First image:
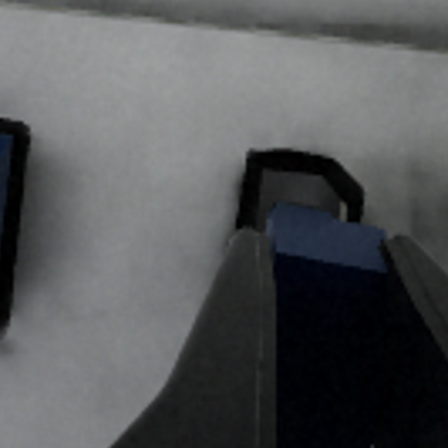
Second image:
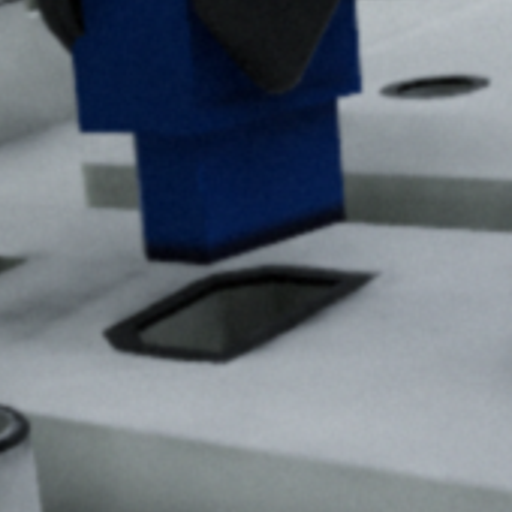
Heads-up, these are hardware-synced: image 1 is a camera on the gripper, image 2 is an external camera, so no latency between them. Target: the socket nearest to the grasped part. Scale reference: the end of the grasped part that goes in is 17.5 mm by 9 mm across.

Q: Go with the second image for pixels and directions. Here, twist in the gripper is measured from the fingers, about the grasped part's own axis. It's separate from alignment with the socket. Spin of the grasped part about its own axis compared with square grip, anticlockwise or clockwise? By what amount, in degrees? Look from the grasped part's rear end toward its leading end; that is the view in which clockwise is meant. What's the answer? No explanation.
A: 8 degrees clockwise

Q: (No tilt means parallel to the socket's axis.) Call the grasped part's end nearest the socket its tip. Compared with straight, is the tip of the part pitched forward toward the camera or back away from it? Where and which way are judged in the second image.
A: The tip is pitched forward toward the camera.

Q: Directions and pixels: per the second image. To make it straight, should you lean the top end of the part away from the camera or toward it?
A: toward

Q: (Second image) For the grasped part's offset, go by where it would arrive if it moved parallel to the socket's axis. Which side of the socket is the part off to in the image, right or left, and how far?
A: Right, 1 mm

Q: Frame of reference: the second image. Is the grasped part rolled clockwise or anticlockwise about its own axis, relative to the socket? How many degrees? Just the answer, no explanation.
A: 5 degrees clockwise

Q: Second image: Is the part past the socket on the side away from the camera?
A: Yes

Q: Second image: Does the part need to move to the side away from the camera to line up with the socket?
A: No
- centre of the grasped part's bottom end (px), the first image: [300, 286]
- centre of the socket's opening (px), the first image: [297, 257]
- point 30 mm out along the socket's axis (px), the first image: [312, 336]
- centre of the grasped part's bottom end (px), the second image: [233, 239]
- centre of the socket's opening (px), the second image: [229, 308]
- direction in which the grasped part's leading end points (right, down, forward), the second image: [0.12, 0.98, 0.19]
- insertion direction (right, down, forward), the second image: [0.15, 0.96, 0.25]
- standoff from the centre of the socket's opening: 5 mm
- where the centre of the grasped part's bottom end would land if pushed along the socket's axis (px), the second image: [239, 301]
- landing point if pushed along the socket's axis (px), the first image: [298, 274]
